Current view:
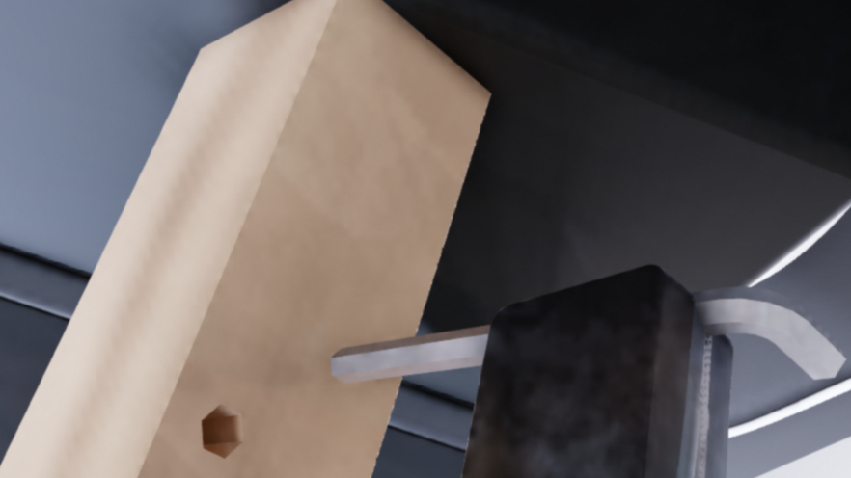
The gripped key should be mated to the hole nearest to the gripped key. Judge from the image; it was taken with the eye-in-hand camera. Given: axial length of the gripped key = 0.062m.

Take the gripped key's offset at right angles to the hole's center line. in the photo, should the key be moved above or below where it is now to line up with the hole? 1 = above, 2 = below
2
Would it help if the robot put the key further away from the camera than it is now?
Yes
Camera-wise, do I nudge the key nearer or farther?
farther
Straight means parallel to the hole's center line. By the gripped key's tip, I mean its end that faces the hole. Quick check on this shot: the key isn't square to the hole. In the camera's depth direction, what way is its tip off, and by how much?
Toward the camera, 3°
